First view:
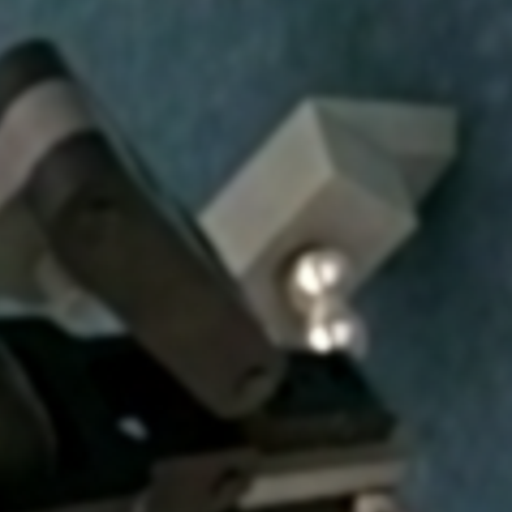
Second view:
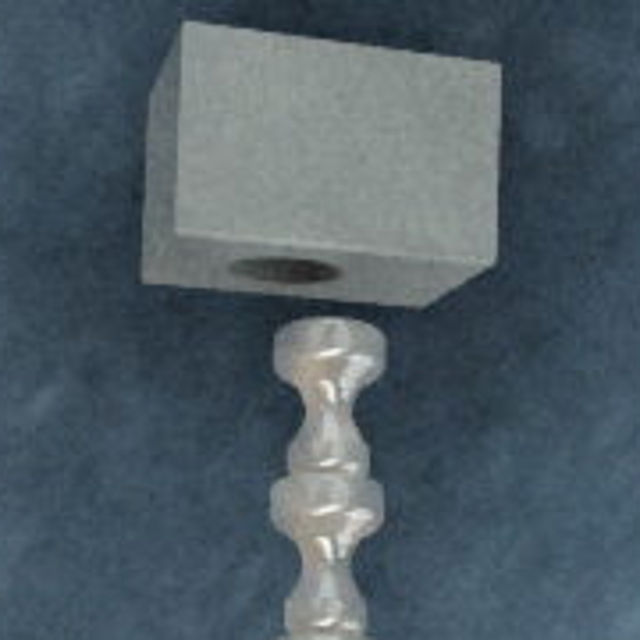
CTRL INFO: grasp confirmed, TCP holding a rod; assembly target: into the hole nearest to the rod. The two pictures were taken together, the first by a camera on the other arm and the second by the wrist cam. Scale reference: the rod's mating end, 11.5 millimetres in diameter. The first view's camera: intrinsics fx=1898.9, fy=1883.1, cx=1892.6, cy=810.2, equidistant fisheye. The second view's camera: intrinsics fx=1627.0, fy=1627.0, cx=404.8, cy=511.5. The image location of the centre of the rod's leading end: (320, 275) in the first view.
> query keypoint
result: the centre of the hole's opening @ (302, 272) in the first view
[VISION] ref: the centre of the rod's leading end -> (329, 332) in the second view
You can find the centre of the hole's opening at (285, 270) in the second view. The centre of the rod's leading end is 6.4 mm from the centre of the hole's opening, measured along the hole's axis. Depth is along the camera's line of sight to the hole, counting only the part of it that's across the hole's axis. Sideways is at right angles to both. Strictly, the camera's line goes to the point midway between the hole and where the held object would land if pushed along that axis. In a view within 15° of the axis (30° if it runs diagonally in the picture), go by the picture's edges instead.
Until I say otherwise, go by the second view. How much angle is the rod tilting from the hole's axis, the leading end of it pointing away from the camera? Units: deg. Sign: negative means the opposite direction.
8

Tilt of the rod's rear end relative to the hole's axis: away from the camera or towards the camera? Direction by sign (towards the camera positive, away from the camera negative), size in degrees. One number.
8

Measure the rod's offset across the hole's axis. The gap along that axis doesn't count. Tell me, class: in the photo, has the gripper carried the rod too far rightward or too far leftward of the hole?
It has carried it too far rightward.

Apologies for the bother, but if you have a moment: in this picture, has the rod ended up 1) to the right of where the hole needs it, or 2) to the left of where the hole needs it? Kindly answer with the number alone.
1

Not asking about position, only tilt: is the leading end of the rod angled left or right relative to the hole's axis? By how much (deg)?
1° left

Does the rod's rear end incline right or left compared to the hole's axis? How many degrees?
1° right
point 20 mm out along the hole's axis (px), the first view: (328, 350)
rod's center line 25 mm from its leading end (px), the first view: (339, 368)
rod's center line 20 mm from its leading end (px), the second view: (327, 521)
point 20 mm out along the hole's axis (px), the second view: (278, 461)
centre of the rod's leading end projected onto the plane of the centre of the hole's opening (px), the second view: (331, 271)
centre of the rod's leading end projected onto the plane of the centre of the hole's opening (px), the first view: (312, 251)

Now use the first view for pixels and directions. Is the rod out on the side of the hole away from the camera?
No

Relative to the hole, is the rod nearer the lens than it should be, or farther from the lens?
Nearer
